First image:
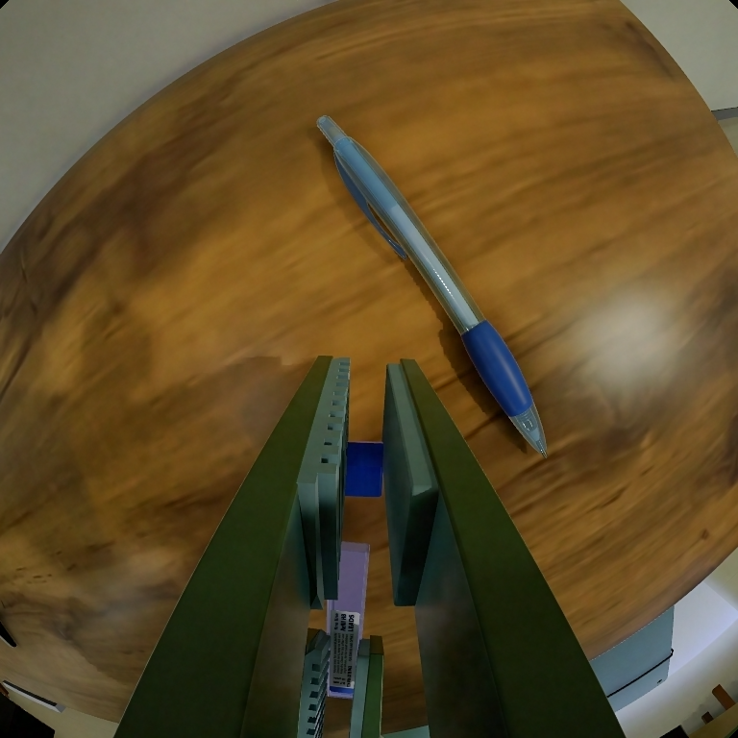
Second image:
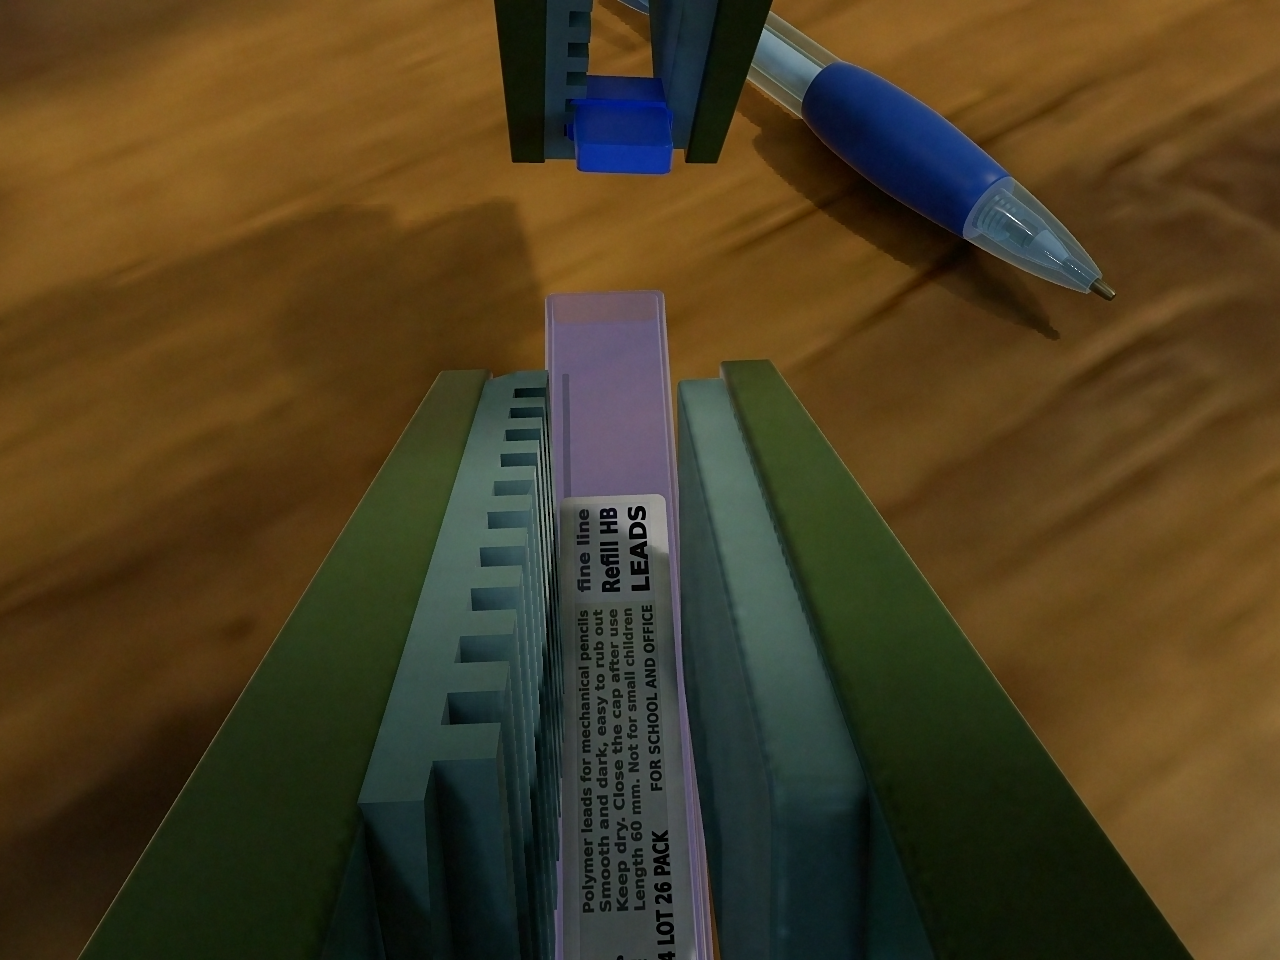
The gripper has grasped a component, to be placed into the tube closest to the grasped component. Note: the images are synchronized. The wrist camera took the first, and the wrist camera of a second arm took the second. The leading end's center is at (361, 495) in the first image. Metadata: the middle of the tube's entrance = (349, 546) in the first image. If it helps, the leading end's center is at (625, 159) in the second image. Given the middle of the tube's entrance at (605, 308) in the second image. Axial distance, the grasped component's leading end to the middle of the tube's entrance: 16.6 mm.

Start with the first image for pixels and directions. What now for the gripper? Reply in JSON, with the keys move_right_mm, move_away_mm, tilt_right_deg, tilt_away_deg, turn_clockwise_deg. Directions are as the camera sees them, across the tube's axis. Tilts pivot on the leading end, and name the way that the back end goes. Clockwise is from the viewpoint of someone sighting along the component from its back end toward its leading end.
{"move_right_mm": -2.3, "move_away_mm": 2.8, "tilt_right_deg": 1, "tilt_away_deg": -11, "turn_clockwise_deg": 6}

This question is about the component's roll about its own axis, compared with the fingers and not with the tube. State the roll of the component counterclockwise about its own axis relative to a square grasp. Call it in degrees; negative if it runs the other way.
1
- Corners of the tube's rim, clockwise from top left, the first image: (331, 540), (367, 544), (366, 552), (329, 548)
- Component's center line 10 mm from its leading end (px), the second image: (618, 108)
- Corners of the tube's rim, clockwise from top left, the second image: (551, 296), (657, 292), (657, 320), (554, 324)
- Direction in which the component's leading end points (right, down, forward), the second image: [0.08, 0.71, -0.70]
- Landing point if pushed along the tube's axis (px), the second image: (632, 287)
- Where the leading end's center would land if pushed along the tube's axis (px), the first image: (357, 552)
